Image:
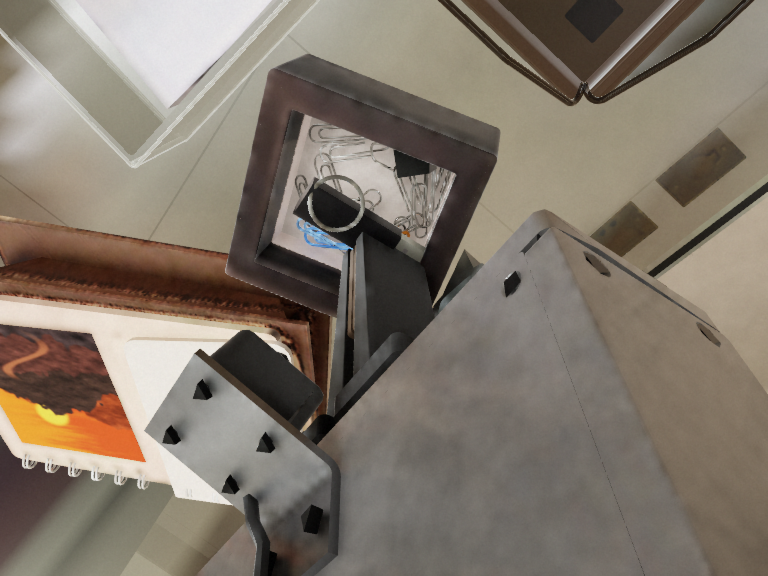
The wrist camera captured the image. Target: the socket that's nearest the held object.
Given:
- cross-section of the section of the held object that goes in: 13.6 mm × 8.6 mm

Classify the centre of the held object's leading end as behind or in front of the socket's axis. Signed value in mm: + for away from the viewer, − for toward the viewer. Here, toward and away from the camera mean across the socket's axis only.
4.4
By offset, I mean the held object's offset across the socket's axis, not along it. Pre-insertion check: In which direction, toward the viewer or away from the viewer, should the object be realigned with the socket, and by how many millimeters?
Toward the viewer, 4.4 mm
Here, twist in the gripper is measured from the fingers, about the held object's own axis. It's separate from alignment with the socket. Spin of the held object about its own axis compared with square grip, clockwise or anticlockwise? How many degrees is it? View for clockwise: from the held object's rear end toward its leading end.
1 deg clockwise
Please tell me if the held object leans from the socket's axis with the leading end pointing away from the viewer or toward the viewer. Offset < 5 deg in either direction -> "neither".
away
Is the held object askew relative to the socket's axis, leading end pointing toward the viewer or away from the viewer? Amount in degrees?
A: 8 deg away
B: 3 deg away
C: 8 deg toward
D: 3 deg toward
A
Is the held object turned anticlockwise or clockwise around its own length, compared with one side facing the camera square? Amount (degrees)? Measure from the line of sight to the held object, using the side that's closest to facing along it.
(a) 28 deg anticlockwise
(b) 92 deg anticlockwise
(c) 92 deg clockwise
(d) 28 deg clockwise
d
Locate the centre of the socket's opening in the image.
(454, 294)
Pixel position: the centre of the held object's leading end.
(416, 262)
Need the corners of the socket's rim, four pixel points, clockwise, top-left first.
(440, 300), (472, 272), (470, 288), (436, 316)
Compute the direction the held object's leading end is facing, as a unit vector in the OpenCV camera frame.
[0.83, 0.47, 0.30]
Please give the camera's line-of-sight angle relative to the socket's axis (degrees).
74
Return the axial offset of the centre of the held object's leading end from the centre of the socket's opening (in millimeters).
17.4
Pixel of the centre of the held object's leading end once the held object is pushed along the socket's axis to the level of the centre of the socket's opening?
(451, 293)
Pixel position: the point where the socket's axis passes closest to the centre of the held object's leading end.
(419, 263)
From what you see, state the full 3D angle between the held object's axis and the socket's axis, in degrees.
13
